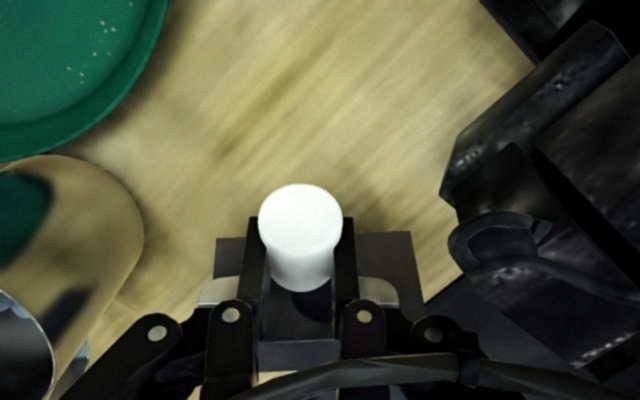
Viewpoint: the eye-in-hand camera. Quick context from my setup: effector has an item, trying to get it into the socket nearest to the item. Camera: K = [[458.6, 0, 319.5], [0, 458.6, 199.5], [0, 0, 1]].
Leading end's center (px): [301, 261]
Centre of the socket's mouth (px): [326, 286]
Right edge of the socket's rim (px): [364, 286]
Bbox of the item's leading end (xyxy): [266, 231, 335, 293]
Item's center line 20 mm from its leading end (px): [300, 234]
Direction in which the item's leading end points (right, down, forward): [-0.02, 0.57, 0.82]
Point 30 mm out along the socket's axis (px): [328, 249]
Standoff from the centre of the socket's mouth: 11.4 mm
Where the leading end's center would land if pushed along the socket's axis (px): [301, 274]
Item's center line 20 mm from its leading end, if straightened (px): [300, 234]
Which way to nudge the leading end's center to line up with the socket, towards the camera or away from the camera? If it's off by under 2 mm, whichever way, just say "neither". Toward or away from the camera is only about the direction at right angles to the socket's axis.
Towards
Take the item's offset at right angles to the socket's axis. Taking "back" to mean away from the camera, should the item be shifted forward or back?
forward
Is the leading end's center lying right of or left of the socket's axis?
Left
